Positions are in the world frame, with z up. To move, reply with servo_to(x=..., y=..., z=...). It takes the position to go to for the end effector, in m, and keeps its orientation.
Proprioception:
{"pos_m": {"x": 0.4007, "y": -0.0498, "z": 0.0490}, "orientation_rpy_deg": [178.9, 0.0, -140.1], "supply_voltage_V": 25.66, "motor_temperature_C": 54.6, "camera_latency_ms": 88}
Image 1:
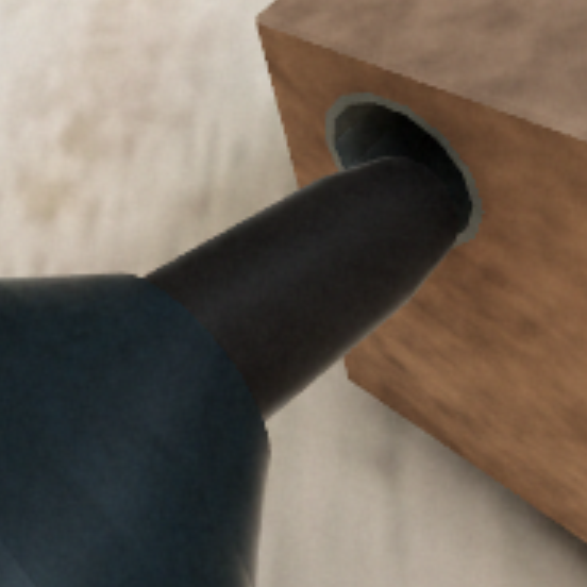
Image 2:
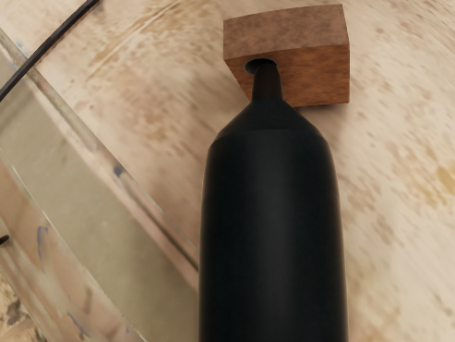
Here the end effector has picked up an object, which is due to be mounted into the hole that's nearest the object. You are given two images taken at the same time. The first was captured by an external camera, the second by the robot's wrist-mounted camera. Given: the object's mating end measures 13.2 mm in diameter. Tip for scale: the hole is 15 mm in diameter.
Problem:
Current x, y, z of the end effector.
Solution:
{"x": 0.4007, "y": -0.0498, "z": 0.0490}
